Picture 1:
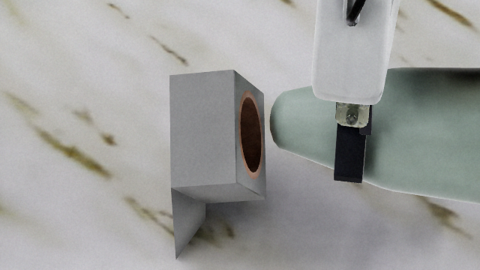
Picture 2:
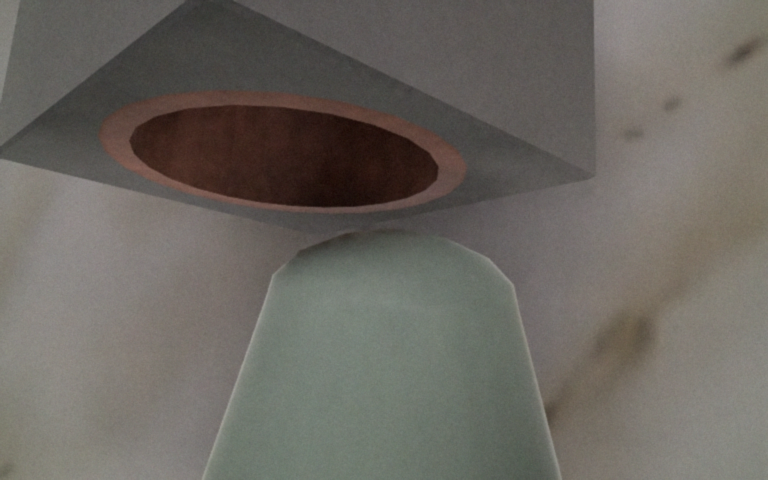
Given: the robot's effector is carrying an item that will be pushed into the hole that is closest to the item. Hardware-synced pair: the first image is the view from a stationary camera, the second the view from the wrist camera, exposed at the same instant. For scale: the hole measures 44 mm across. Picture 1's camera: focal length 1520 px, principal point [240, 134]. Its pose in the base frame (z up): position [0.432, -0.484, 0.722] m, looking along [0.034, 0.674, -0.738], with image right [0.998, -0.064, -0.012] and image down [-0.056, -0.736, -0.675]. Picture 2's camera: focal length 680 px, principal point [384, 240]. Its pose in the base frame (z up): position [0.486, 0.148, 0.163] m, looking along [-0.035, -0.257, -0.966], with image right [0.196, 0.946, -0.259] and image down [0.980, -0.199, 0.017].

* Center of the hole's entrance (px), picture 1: [251, 134]
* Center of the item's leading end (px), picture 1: [270, 118]
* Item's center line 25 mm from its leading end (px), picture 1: [312, 122]
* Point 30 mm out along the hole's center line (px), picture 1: [301, 130]
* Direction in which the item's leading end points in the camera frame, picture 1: [-0.98, -0.08, 0.18]
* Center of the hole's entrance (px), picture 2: [288, 167]
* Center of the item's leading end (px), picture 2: [397, 229]
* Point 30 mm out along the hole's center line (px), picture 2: [270, 374]
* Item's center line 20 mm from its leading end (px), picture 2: [389, 368]
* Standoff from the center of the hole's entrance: 8.5 mm
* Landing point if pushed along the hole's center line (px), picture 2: [399, 173]
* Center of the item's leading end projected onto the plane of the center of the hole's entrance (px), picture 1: [256, 120]

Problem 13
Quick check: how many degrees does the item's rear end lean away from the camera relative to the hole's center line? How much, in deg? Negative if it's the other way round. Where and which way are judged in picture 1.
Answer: +5

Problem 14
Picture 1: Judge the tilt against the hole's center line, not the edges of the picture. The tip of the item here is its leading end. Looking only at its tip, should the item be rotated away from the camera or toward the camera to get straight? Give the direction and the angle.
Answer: Away from the camera, 5°

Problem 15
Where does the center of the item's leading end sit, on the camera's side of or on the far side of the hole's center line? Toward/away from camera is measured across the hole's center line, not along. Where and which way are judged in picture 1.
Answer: Far side

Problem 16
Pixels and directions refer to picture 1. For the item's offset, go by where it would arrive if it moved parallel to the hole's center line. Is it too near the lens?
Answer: No

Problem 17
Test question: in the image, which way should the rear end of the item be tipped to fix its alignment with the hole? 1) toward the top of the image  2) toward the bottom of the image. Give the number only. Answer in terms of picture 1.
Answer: 1

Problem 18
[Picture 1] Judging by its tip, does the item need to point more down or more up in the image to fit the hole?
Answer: down

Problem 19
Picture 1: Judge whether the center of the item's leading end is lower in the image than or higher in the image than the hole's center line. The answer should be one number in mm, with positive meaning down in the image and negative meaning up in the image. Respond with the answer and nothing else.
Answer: -8.4

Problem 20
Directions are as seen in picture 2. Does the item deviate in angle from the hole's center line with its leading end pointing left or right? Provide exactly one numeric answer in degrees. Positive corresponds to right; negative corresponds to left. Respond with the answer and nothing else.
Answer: -1

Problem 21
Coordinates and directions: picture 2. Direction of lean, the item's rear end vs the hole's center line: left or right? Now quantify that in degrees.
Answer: 1° right
